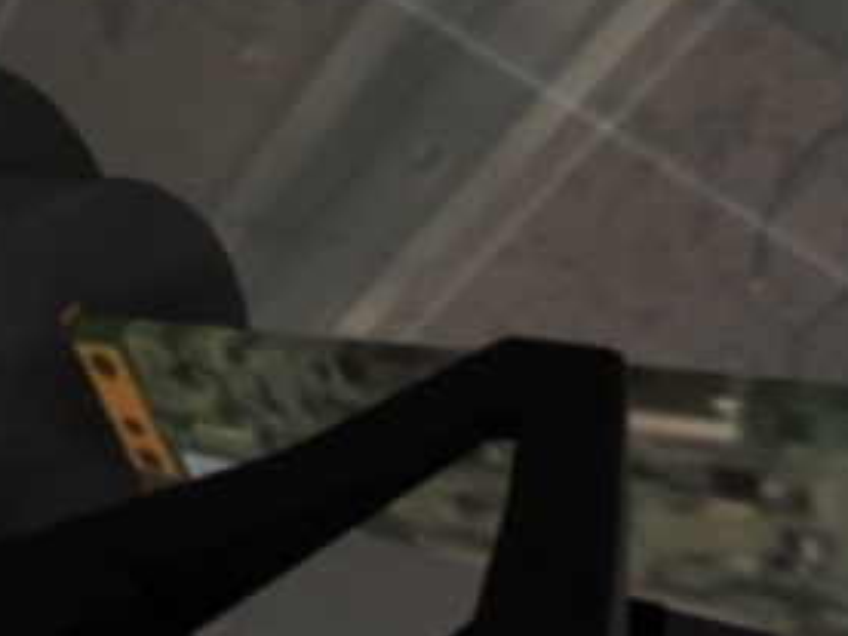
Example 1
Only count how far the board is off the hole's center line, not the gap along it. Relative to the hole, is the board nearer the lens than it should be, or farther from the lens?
Nearer
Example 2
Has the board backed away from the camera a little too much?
No
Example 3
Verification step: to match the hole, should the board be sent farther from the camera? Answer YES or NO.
YES
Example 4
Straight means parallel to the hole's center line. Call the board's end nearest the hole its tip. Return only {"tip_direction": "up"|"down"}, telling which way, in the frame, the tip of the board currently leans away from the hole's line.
{"tip_direction": "down"}
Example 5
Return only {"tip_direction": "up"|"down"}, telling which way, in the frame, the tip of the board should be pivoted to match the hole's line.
{"tip_direction": "up"}
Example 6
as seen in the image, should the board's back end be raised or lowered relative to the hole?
it should be lowered.
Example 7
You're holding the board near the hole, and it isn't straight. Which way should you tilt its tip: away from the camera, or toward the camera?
away
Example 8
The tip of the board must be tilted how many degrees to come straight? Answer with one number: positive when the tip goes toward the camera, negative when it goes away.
-2.3°
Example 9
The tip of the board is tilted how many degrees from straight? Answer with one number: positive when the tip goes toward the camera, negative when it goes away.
+2.3°
